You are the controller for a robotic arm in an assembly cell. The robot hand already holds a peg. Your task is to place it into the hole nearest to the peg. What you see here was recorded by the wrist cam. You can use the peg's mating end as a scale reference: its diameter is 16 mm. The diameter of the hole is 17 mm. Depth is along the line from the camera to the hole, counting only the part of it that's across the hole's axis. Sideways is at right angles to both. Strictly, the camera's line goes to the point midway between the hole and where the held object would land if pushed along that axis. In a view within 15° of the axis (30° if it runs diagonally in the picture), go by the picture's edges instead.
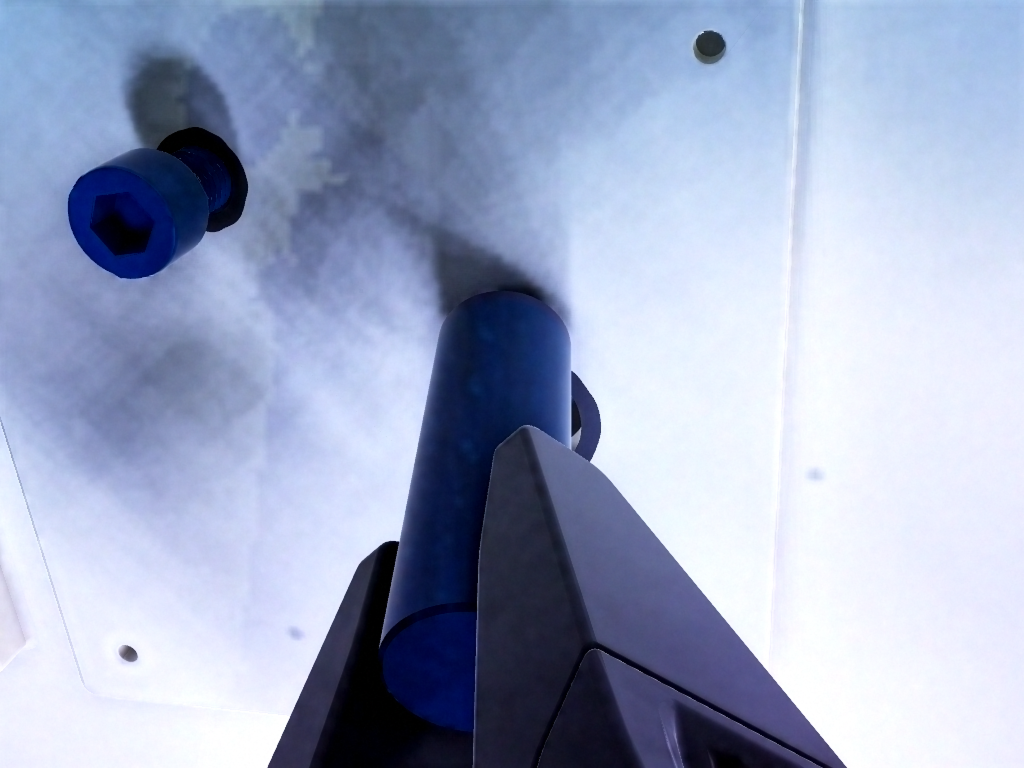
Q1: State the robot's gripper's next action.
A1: Swing the peg's rear end 11.3 deg left and 4.8 deg toward the camera, pivoting on its leading end. Move the peg 5.2 mm right and 11.1 mm away from the camera. Then push it straight in.
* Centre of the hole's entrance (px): (515, 422)
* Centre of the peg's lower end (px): (504, 346)
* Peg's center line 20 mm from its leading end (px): (493, 451)
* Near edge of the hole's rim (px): (541, 368)
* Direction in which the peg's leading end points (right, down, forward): [0.05, -0.58, 0.81]
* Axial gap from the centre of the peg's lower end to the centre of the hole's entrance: 3.6 mm
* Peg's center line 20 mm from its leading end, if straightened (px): (463, 425)
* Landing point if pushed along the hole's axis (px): (510, 334)
